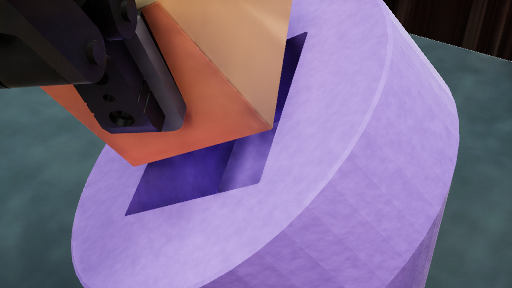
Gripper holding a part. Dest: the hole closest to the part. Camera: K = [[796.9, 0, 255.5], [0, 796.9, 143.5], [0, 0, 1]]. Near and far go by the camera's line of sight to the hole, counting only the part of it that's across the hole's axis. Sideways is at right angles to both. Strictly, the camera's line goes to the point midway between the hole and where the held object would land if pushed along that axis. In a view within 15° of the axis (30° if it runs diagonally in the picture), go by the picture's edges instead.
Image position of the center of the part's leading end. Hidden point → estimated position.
(215,79)

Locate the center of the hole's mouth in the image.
(216,125)

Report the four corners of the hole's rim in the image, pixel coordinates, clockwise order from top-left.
(183,81), (309,30), (259,182), (122,219)

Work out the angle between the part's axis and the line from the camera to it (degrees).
57

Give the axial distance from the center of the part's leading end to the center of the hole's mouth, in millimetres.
7

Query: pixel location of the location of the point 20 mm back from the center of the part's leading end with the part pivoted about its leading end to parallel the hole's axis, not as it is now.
(170,33)

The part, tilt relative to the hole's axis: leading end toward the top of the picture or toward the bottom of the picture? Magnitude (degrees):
0°

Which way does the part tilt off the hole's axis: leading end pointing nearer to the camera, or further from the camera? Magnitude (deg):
8° further

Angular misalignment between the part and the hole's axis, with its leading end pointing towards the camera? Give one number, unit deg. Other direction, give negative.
-8

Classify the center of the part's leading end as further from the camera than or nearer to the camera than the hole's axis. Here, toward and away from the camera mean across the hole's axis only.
further

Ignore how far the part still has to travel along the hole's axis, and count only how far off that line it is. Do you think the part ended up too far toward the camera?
No

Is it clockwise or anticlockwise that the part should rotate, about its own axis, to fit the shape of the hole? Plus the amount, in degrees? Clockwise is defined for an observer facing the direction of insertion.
4° clockwise

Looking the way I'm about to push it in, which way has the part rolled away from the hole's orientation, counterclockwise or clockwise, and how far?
Counterclockwise, 4°.
